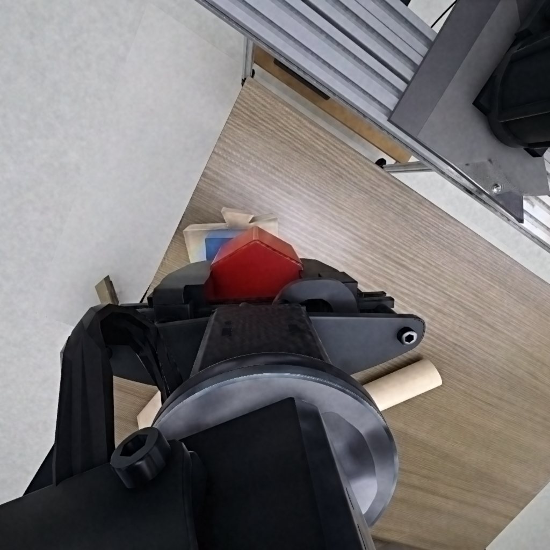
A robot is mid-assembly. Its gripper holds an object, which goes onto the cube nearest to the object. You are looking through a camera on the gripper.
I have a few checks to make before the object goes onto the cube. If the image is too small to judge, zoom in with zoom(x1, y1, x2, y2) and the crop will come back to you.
zoom(140, 160, 330, 350)
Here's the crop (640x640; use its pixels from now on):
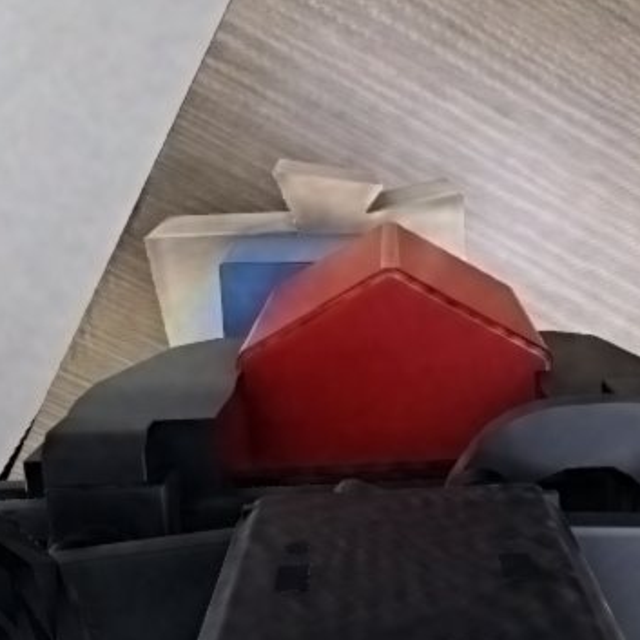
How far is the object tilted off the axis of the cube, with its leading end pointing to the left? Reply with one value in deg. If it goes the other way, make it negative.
-3
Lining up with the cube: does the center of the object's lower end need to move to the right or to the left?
left
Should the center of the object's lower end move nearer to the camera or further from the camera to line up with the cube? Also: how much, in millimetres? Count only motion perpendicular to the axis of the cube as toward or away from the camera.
0.7 mm nearer
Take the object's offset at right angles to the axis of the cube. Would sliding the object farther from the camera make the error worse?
Yes
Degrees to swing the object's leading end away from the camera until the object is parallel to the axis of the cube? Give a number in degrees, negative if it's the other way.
-1
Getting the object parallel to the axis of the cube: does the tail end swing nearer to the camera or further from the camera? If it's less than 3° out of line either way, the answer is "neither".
neither
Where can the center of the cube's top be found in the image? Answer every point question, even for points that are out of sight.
(314, 350)
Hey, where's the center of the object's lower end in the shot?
(392, 354)
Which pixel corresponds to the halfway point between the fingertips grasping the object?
(392, 402)
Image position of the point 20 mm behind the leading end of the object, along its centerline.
(393, 391)
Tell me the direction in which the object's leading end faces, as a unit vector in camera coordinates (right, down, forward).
[-0.07, -0.30, 0.95]
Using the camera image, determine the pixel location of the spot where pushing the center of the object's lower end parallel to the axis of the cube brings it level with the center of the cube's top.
(390, 348)
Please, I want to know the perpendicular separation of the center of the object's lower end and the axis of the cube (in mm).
12.8
